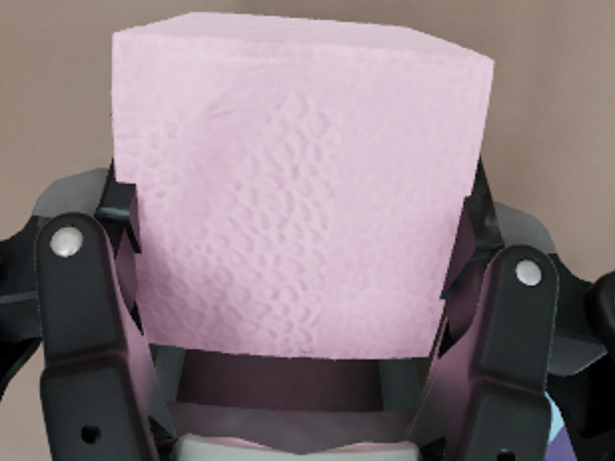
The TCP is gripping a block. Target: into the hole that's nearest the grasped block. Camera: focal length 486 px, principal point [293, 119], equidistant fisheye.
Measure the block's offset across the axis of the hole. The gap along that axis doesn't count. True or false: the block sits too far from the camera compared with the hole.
True
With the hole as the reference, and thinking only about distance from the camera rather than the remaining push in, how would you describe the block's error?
Further from the camera than the target
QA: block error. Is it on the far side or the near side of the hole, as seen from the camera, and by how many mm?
Far side, 1.4 mm
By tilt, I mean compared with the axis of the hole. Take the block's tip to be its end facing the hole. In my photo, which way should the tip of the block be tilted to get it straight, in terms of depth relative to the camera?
Away from the camera
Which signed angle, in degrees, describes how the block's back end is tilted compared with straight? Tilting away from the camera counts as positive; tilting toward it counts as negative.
+16°
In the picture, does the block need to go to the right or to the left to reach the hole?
It needs to go to the right.
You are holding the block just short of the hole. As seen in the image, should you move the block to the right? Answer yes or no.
Yes
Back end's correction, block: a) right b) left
a
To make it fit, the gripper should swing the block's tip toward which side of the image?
Left
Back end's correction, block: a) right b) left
a
